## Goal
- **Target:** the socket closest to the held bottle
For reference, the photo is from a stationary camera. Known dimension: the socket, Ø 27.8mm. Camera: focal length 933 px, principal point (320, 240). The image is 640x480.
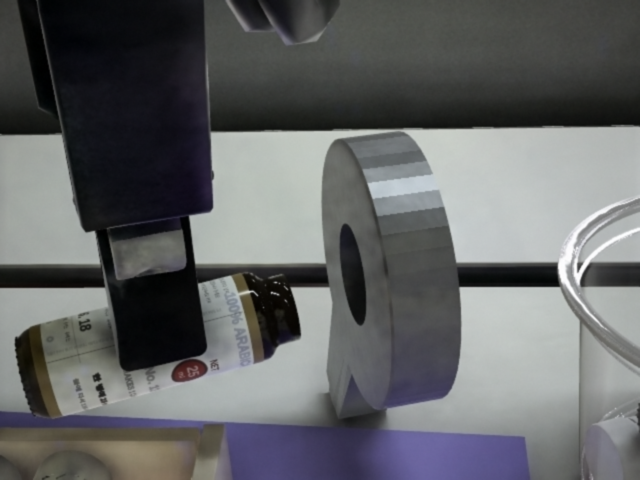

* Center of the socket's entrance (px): (352, 274)
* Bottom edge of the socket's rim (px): (360, 325)
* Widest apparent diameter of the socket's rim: 103 px
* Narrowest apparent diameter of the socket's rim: 22 px
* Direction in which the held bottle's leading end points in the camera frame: [0.95, -0.24, 0.20]
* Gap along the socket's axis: 17.6 mm
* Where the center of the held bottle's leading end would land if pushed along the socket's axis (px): (354, 296)
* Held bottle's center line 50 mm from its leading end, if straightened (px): (101, 336)
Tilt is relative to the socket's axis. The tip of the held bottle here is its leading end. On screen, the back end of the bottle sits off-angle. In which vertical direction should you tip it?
Up
